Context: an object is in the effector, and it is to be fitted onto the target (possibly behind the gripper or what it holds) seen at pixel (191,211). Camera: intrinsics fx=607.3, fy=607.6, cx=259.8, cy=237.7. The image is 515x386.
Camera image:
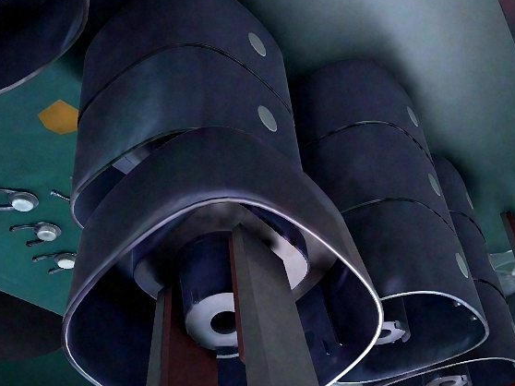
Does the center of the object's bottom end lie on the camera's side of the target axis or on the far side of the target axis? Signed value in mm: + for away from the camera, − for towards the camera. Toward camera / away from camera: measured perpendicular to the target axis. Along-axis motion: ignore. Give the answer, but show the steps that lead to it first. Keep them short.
Leading end at (216, 247), target at (191, 211)
Gap along the axis ≈ 28.3 mm
Pushed straight on, it lands at (212, 182)
Its miss has a component of 27.8 px towards the camera
Scale that way ≈ 1.61 px/mm
Offset = 27.8 / 1.61 = 17.3 mm
Answer: -17.3

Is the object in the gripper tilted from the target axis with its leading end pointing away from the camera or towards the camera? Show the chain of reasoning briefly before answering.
If it were straight, the object would be seen about 57° from end-on
It's seen about 36° from end-on
Its tail end leans 57 - 36 = 21° towards the camera, so its leading end points away from the camera
Answer: Away

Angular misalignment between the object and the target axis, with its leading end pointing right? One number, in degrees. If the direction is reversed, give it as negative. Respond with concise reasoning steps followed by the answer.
Leading end at (216, 247)
30 mm back along its center line: (224, 305)
If it were straight, that would be at (221, 326)
The difference has a component of 2.6 px right
At about 3.23 px/mm, that's 2.6 / 3.23 = 0.8 mm
Its tail end leans asin(0.8 / 30) = 2° that way, so its leading end points left
Answer: -2
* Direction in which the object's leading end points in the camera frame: [-0.13, -0.58, 0.81]
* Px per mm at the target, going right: 2.6
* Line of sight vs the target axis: 54°
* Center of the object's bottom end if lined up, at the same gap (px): (194, 273)
